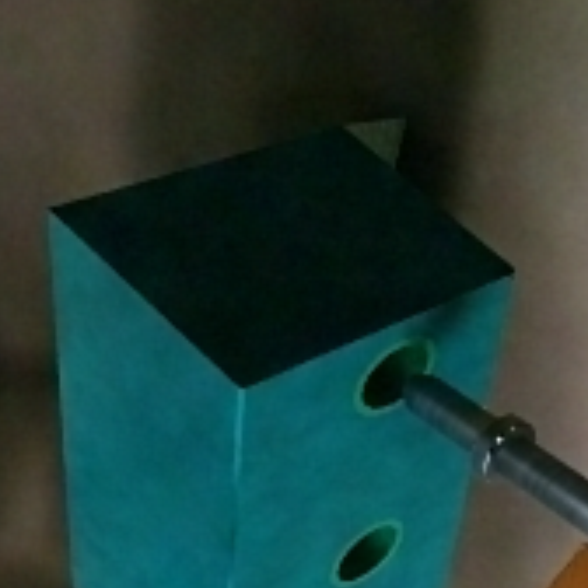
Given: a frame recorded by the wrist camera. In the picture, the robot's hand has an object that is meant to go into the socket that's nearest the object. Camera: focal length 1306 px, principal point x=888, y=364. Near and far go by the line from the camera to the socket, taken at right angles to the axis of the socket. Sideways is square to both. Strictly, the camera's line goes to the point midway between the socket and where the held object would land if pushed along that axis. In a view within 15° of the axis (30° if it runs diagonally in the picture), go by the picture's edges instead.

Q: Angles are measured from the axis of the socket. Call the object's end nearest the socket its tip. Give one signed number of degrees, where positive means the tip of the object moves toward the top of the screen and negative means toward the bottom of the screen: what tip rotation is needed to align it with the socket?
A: 6
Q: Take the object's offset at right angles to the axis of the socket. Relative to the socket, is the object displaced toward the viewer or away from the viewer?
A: Toward the viewer
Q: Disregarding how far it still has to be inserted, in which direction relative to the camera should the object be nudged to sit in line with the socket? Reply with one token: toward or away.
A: away
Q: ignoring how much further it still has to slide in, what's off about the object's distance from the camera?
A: it's too close
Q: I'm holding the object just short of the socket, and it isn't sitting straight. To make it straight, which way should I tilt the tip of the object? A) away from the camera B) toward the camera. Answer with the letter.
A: B
